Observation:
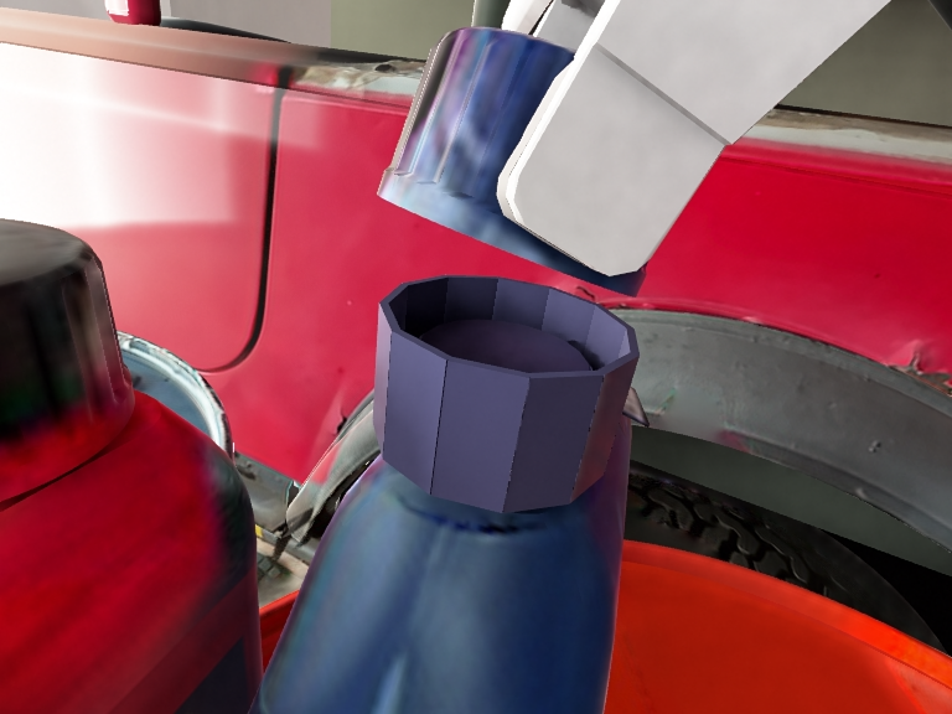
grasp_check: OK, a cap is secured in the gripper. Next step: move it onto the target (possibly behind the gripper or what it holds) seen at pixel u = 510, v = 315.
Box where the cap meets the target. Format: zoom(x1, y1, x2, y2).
zoom(290, 50, 710, 470)
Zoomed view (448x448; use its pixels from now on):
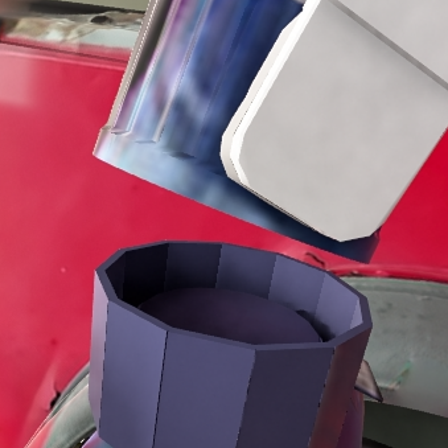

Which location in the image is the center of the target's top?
(234, 283)

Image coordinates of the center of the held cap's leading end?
(232, 207)

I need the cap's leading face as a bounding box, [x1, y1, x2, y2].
[93, 153, 368, 264]

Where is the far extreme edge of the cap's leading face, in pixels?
(229, 202)

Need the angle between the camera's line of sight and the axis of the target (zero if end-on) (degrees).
69.4°

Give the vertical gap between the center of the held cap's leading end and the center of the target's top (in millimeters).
9 mm

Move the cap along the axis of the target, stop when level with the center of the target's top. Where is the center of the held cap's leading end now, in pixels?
(224, 256)

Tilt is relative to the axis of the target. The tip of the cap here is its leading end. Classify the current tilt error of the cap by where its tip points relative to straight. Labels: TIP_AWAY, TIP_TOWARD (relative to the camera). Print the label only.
TIP_TOWARD

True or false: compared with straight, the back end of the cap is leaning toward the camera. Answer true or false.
false

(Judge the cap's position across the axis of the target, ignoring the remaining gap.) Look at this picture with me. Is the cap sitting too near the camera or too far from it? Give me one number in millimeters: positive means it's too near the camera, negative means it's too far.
-13 mm
